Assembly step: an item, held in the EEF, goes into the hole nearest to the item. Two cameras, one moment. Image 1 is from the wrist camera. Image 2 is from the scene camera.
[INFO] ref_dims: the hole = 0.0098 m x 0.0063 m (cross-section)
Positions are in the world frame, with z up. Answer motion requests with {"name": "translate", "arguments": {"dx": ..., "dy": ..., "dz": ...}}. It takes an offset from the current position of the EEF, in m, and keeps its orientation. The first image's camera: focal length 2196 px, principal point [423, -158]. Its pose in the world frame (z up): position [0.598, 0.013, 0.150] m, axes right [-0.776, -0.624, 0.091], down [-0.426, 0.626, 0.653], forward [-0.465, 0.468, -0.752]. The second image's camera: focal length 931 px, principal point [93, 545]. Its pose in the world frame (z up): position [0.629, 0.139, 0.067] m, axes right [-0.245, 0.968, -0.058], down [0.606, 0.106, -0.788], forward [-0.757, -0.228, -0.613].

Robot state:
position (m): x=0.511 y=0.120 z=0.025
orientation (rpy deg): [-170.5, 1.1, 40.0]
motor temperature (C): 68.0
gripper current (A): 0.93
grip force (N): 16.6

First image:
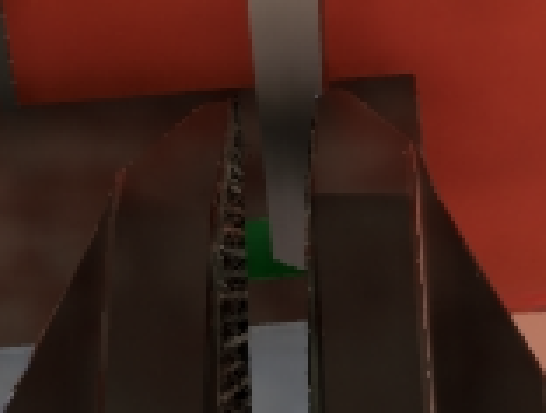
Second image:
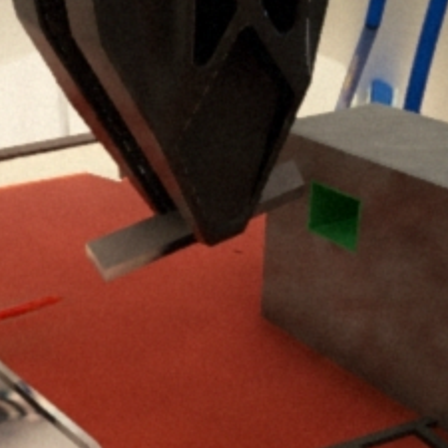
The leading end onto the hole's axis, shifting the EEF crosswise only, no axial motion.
{"name": "translate", "arguments": {"dx": 0.003, "dy": 0.003, "dz": -0.005}}
